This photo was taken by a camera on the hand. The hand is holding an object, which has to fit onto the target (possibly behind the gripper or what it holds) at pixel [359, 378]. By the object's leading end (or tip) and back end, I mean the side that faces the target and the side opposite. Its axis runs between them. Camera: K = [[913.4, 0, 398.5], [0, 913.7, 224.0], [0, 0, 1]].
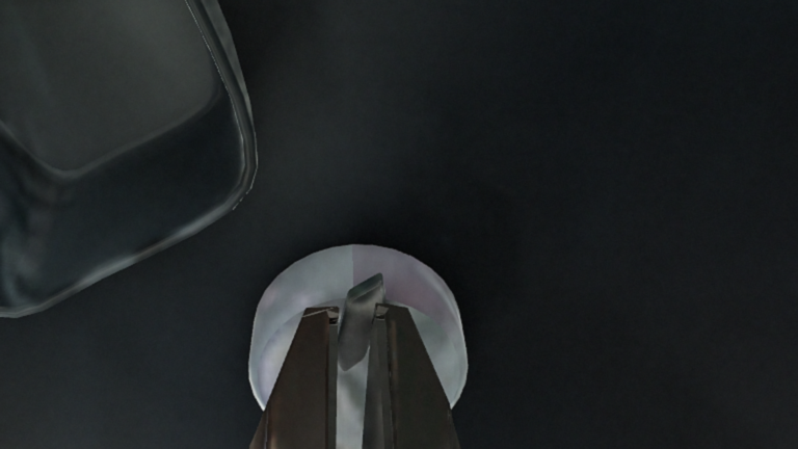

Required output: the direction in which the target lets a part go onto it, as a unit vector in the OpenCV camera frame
[-0.06, -0.53, 0.85]
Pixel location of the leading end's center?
[359, 319]
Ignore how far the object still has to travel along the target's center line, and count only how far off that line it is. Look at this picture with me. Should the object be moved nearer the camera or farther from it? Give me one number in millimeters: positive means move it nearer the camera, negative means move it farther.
-17.1 mm
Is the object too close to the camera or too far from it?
Too close
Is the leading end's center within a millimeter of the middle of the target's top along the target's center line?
No
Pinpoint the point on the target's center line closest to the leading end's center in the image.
[360, 403]
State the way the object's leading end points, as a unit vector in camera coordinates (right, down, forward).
[-0.06, -0.59, 0.81]
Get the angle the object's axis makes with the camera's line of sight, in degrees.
42°
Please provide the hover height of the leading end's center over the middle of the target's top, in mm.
6.0 mm
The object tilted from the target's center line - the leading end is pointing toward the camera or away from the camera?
Toward
